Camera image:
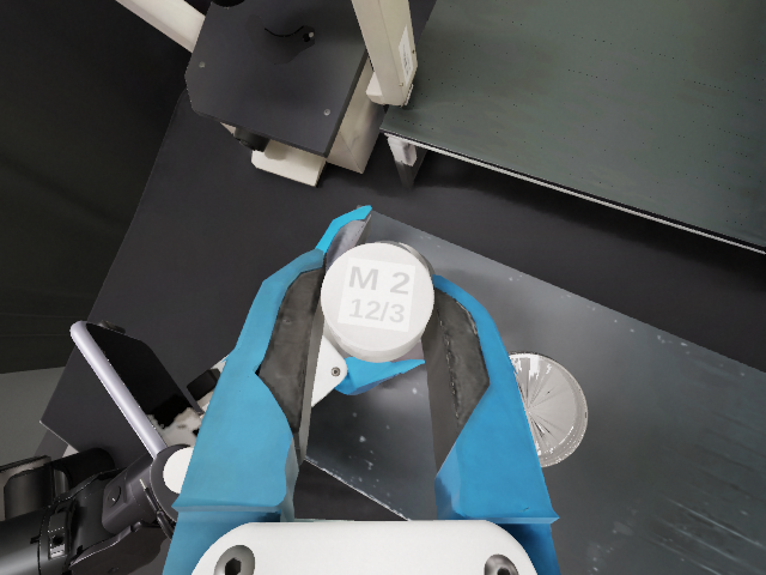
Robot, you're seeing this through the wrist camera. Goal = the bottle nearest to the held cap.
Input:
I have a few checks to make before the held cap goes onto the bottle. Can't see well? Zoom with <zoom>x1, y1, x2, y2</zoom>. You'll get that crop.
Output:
<zoom>300, 150, 540, 390</zoom>
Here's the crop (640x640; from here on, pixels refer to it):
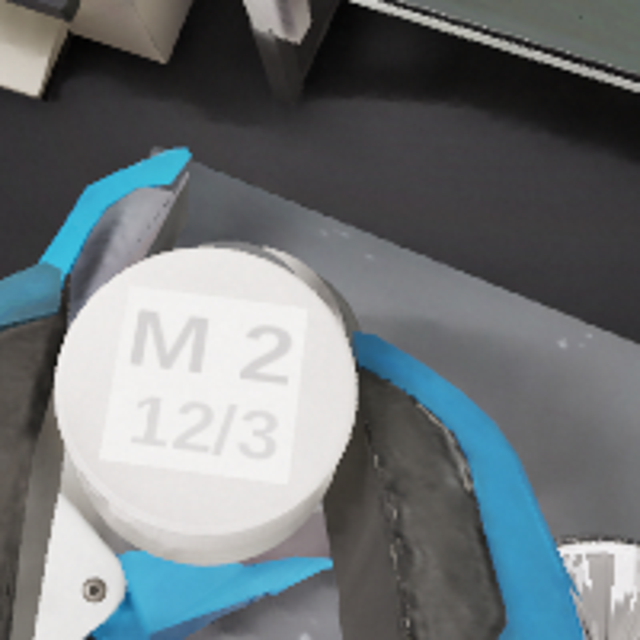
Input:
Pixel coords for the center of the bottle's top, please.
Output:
x=223, y=329
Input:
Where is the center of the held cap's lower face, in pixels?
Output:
x=205, y=432
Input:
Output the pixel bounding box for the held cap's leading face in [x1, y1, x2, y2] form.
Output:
[74, 310, 337, 565]
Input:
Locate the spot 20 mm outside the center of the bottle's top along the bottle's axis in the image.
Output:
x=204, y=314
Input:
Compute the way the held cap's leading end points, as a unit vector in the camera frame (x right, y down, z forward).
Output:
[-0.02, 0.31, 0.95]
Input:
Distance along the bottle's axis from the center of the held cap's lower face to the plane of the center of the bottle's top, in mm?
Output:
Unclear from nearly end-on: roughly 22 to 41 mm. A side view would help.
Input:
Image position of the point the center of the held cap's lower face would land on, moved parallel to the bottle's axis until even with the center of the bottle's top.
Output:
x=237, y=435
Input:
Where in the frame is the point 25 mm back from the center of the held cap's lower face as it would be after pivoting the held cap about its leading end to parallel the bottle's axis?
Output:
x=170, y=428
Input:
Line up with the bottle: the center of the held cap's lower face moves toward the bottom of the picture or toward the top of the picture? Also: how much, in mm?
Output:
up, 21 mm
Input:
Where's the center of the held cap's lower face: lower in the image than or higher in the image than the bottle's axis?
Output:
lower
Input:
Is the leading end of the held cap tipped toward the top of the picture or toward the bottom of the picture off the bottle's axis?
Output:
down
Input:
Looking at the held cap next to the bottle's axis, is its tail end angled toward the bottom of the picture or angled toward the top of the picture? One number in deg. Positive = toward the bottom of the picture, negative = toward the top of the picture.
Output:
-13
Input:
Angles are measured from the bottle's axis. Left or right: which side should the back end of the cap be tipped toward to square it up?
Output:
Left
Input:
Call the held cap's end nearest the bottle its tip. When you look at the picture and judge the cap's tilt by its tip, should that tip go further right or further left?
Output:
The tip should go further right.
